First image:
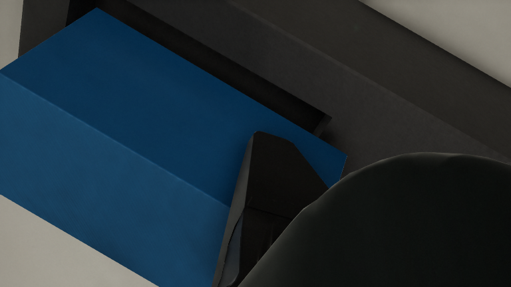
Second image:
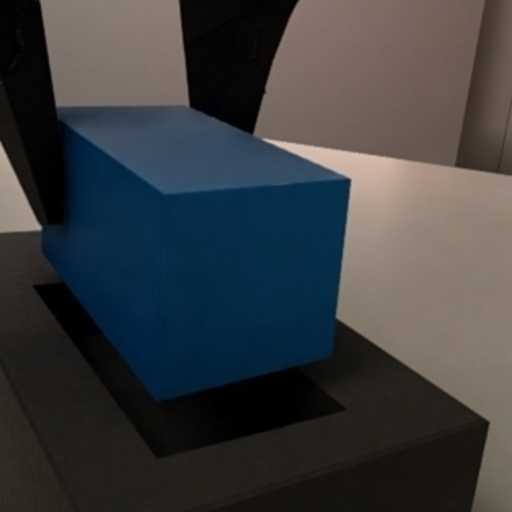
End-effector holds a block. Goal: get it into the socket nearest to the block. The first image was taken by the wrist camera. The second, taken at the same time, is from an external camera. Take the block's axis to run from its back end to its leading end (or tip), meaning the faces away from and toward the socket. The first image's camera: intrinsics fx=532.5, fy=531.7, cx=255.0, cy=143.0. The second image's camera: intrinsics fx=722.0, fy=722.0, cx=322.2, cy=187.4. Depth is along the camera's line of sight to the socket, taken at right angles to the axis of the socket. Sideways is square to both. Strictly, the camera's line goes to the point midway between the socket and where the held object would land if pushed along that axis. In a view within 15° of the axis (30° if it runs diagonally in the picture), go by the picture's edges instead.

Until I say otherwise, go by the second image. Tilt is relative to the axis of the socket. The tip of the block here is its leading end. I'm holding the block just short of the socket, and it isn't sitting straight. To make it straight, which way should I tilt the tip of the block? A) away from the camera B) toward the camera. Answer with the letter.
B
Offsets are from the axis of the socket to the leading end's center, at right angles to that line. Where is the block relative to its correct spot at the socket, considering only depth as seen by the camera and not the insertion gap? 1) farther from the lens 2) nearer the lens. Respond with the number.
1
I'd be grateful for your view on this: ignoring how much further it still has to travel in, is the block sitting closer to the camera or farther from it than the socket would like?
farther
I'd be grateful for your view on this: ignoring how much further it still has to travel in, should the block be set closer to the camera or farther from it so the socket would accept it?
closer
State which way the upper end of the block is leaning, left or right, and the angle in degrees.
Left, 3 degrees
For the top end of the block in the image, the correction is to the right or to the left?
right
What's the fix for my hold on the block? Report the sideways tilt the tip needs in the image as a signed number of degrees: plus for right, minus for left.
-3°
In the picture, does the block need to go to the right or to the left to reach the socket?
It needs to go to the right.
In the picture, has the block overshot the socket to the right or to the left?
It has overshot to the left.
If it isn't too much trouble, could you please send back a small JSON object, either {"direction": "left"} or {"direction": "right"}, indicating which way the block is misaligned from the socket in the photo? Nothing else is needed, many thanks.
{"direction": "left"}
